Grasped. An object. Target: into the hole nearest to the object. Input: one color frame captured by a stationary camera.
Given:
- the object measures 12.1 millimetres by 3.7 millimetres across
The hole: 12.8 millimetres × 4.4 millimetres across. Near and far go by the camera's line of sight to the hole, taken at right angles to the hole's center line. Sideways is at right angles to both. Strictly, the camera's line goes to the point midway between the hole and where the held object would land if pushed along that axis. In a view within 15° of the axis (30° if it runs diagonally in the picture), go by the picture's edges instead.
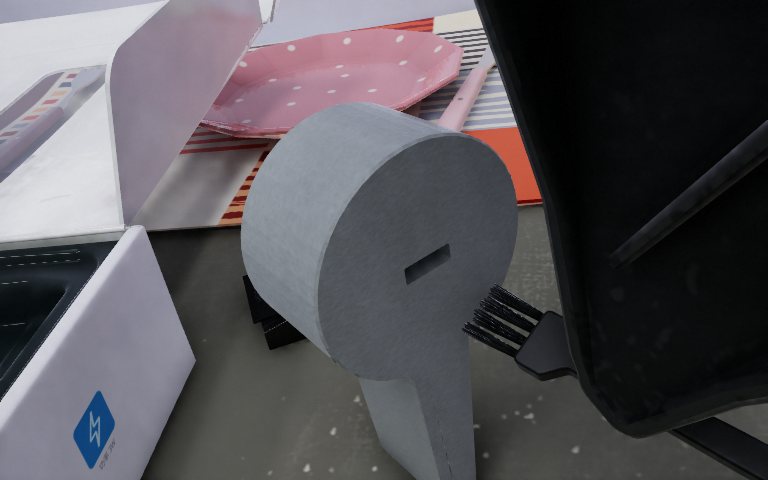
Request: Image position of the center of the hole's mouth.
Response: (428, 263)
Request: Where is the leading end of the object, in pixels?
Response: (477, 307)
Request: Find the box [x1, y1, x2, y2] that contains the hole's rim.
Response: [403, 242, 451, 285]
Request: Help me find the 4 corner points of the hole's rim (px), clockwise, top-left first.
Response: (403, 269), (448, 242), (451, 258), (406, 285)
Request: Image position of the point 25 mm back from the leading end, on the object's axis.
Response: (588, 368)
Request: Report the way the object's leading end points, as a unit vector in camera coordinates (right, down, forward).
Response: [-0.70, -0.37, 0.61]
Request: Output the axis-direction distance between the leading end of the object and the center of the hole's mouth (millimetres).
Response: 16.6
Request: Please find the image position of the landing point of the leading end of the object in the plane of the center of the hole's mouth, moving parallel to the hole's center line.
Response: (423, 275)
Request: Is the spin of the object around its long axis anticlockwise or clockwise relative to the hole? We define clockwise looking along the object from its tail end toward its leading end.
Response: anticlockwise
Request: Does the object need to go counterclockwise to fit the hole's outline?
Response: No
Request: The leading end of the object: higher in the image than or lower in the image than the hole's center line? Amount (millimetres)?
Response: 2.6 mm lower
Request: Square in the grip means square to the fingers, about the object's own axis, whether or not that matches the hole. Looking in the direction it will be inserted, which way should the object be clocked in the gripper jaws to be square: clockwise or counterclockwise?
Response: Clockwise
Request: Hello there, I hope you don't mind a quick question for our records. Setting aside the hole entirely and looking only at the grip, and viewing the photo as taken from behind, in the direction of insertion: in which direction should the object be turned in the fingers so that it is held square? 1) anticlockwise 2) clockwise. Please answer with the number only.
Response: 2
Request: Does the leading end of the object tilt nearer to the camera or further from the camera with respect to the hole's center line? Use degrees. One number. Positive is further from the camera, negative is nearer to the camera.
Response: -8
